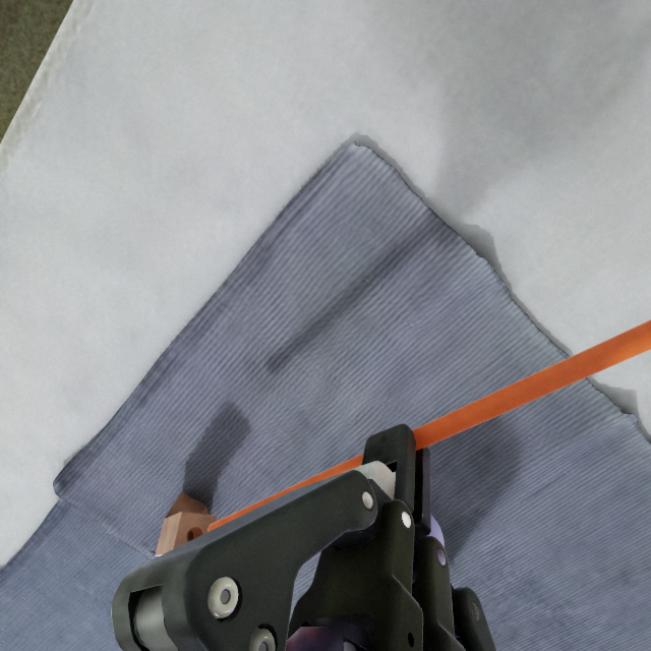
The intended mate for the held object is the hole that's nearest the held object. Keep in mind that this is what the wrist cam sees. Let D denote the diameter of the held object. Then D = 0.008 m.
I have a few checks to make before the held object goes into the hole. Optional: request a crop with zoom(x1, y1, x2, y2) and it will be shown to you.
zoom(160, 480, 270, 590)
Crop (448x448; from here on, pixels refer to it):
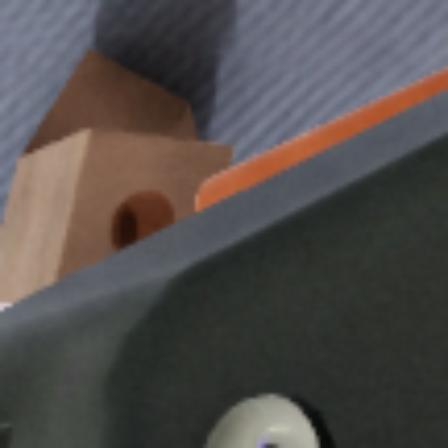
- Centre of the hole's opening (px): (143, 225)
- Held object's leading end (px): (218, 208)
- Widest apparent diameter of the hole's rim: 76 px
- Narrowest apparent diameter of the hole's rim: 61 px
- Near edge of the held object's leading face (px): (193, 213)
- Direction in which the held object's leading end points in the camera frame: [-0.77, 0.51, 0.39]
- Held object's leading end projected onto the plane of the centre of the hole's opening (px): (143, 227)
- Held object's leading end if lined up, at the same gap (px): (218, 206)

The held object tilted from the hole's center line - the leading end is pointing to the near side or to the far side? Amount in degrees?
Hard to tell from this view: probably between 27 deg to the near side and 26 deg to the far side. I'd look again from closer, or from another side.

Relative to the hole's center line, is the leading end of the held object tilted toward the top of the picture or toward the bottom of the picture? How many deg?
Hard to tell from this view: probably between 23 deg up and 29 deg down. A closer look or another angle would help.
